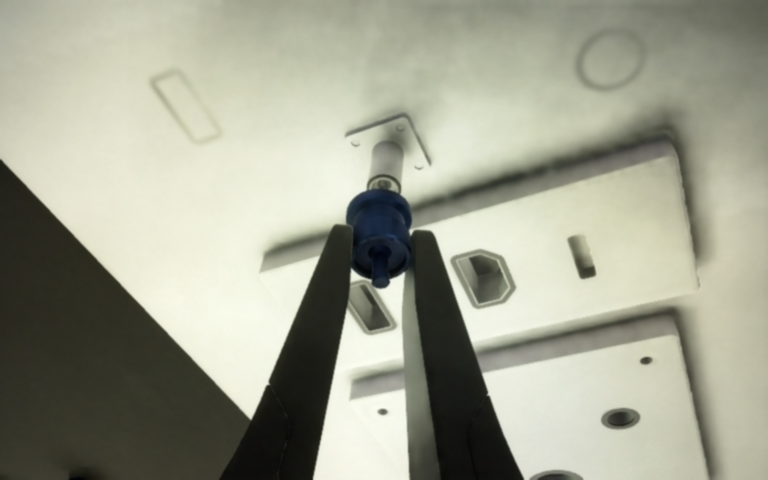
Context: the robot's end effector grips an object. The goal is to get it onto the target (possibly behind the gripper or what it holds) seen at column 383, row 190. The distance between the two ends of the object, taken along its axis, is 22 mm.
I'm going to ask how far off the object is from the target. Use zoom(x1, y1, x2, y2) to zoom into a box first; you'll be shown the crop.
zoom(260, 100, 480, 320)
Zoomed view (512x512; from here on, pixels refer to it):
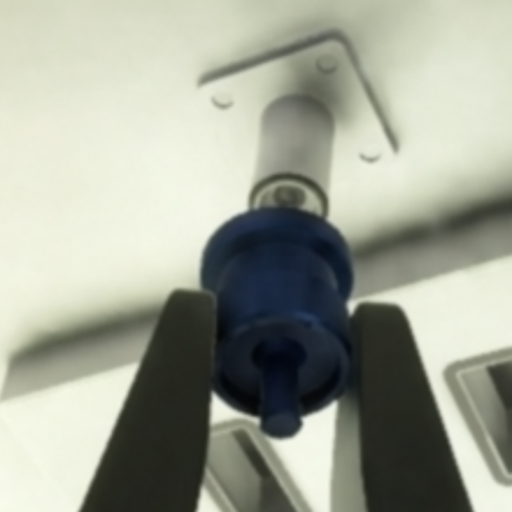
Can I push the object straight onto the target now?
No. Swing the object's back end 5.2° left, pivoting on its leading end. Move the object 0.5 mm right and 3.1 mm to the far side. Then push it straight on.
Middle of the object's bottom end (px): [276, 263]
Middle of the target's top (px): [288, 209]
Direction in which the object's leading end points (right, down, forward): [-0.02, -0.66, 0.75]
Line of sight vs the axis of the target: 37.0°
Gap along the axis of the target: 12.7 mm
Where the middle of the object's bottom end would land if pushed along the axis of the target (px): [285, 185]
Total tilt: 5.2°
